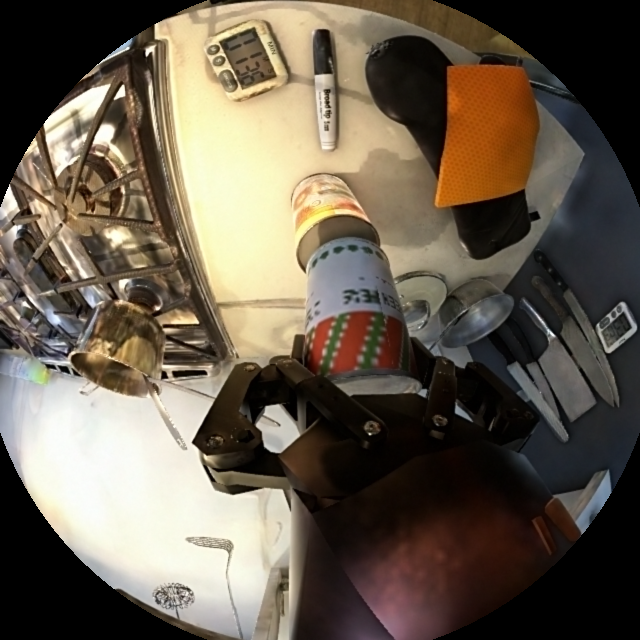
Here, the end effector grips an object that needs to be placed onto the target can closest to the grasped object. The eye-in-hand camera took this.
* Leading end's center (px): [348, 272]
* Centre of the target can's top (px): [339, 252]
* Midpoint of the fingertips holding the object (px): [354, 343]
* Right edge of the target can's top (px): [380, 240]
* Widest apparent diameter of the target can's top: 86 px
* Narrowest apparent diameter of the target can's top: 66 px
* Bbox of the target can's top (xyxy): [296, 215, 380, 283]
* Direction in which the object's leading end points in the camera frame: [0.00, -0.80, 0.60]
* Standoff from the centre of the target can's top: 9.2 mm
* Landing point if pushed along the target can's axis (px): [346, 265]
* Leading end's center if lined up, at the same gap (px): [341, 259]
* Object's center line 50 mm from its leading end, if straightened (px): [362, 316]
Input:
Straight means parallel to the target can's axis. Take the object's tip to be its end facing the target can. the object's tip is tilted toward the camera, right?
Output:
no
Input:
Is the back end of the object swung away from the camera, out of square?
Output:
No
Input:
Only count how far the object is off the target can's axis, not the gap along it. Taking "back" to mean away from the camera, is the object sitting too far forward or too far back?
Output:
too far back
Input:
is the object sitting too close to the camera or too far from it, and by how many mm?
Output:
too far from the camera, 16.7 mm
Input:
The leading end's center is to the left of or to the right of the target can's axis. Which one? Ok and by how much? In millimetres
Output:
Right, 2.1 mm
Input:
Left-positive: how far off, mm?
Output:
-2.1 mm
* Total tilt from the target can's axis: 8°
